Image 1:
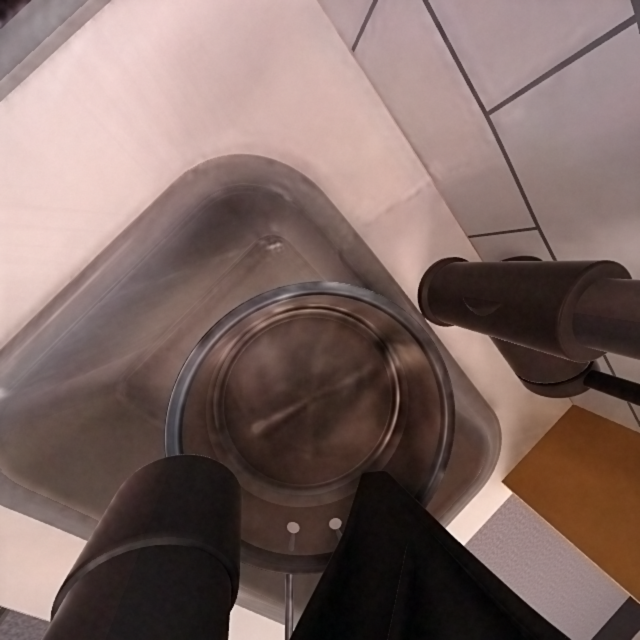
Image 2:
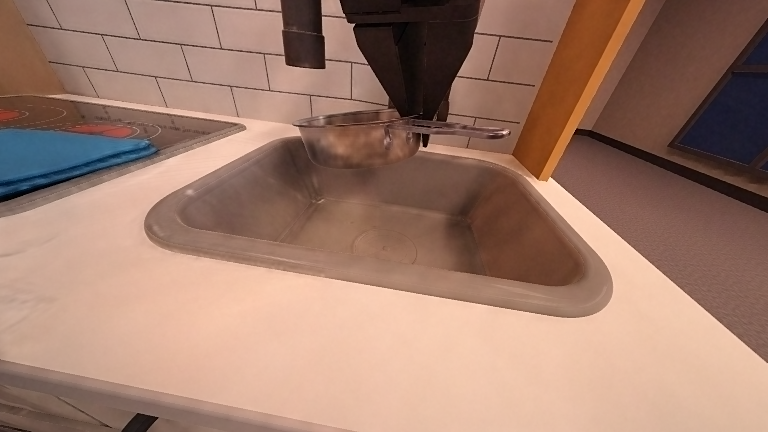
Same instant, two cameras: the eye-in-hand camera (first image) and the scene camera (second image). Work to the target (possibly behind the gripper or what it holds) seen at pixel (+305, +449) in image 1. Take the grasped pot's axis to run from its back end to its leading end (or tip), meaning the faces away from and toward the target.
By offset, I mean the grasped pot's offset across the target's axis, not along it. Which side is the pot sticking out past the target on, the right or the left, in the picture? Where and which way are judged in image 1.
right
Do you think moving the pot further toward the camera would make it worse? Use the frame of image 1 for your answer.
Yes
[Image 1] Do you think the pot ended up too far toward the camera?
Yes
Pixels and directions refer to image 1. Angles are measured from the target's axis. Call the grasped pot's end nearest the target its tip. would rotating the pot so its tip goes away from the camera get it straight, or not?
no
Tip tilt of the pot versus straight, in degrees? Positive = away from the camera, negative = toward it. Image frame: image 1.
+11°
